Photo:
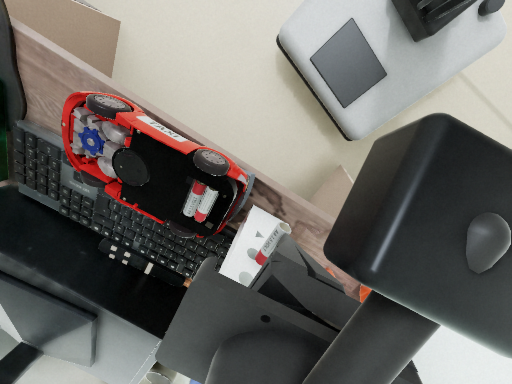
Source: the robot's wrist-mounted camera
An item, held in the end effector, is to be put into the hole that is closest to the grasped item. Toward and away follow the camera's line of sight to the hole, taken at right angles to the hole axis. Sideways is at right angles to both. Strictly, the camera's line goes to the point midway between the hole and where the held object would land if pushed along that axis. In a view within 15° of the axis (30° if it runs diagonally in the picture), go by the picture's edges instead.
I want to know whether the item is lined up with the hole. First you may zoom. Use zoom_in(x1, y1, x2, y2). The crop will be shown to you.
zoom_in(220, 210, 320, 310)
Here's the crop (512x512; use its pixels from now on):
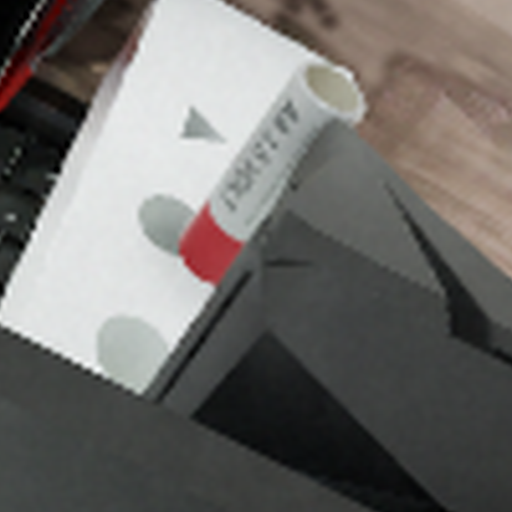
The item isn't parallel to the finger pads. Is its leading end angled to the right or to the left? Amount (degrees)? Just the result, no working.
1° left
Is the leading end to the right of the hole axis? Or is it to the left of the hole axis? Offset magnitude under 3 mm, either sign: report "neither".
Right
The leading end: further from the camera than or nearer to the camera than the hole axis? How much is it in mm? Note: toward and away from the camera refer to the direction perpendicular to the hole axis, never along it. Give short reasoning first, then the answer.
Leading end at (205, 261), hole at (172, 225)
Gap along the axis ≈ 3.4 mm
Pushed straight in, it lands at (197, 271)
Its miss has a component of 20.0 px nearer to the camera
Scale that way ≈ 3.42 px/mm
Offset = 20.0 / 3.42 = 5.8 mm
So: 5.8 mm nearer
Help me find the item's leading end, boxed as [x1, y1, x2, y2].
[175, 233, 234, 290]
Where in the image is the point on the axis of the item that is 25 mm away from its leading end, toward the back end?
(265, 179)
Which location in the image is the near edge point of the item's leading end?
(191, 281)
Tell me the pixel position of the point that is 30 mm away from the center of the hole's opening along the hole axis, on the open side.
(241, 129)
